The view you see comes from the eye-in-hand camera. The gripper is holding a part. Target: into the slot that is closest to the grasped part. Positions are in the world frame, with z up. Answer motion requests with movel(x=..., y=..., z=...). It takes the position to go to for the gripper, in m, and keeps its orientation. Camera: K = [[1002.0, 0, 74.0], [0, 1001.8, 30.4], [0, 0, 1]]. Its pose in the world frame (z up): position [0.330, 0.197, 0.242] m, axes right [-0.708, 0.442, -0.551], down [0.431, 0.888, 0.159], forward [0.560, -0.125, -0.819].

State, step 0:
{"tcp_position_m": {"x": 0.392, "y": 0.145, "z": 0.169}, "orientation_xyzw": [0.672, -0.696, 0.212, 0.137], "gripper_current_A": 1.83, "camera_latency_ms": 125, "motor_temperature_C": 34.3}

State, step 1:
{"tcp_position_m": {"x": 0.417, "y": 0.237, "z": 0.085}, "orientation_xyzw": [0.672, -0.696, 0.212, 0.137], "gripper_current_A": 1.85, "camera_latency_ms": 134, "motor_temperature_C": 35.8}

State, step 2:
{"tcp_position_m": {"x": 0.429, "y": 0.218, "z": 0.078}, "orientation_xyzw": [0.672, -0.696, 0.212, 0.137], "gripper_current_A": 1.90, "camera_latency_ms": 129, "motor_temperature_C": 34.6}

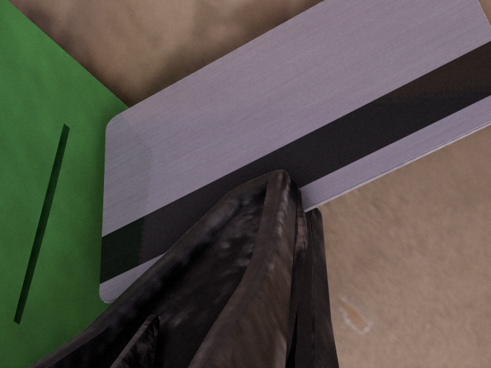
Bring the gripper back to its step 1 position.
movel(x=0.417, y=0.237, z=0.085)

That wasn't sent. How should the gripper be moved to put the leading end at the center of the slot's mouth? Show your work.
Now at {"x": 0.429, "y": 0.218, "z": 0.078}
Move by {"x": 0.016, "y": -0.003, "z": 0.000}
x: 0.429 + 0.016 = 0.445
y: 0.218 - 0.003 = 0.215
z: 0.078 + 0.000 = 0.078
Answer: movel(x=0.445, y=0.215, z=0.078)
